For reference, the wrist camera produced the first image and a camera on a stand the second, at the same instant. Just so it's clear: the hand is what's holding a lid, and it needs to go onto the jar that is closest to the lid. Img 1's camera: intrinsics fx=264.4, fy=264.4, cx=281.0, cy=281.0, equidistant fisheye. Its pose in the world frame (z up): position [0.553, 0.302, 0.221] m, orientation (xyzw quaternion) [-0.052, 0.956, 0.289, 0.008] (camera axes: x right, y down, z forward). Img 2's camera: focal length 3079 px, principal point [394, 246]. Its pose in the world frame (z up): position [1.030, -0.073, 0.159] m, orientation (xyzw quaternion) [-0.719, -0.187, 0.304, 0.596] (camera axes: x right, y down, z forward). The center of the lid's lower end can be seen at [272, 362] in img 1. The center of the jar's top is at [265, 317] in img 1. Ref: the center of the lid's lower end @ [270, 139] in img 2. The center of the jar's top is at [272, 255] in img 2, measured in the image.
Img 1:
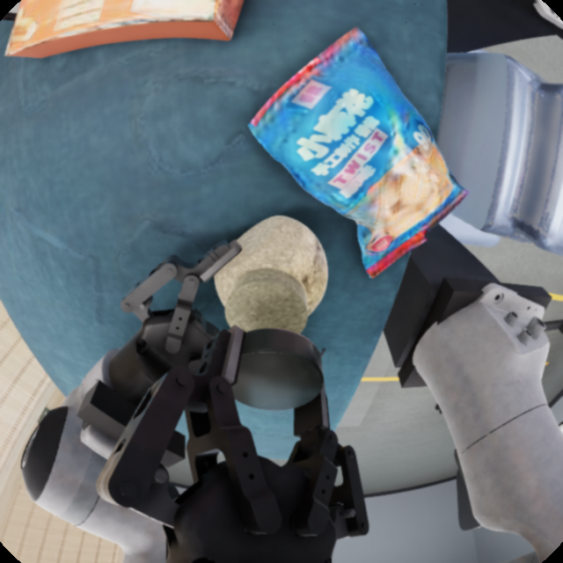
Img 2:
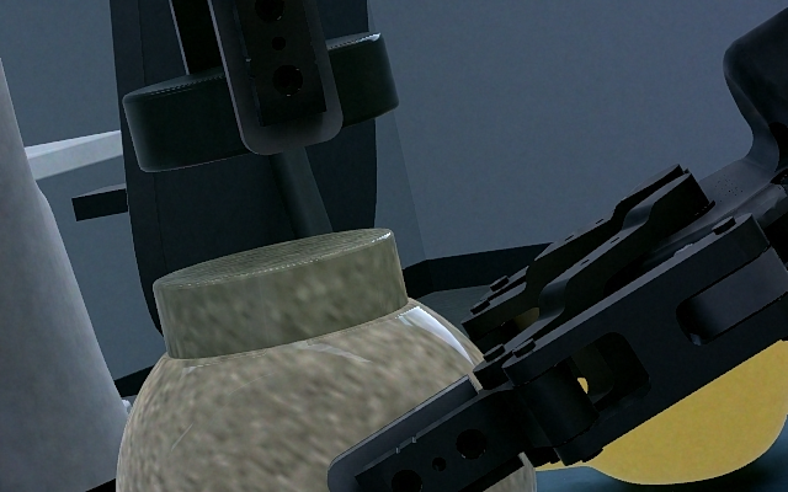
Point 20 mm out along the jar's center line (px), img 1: [262, 339]
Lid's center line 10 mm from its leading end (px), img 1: [271, 375]
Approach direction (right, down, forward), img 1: [0.05, -0.55, 0.83]
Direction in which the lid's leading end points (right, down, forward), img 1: [0.03, -0.53, 0.85]
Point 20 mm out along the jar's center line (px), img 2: [252, 168]
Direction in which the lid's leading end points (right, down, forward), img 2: [0.24, 0.96, 0.11]
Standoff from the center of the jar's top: 24.4 mm
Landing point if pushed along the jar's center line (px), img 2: [294, 243]
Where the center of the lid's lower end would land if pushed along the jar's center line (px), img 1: [275, 335]
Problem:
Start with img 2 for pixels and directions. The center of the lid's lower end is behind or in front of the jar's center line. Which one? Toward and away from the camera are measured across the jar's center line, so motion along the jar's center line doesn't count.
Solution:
Behind
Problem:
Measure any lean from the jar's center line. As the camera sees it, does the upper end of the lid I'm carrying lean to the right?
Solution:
No
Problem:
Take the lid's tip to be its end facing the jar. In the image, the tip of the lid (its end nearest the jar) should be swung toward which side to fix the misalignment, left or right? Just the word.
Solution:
left
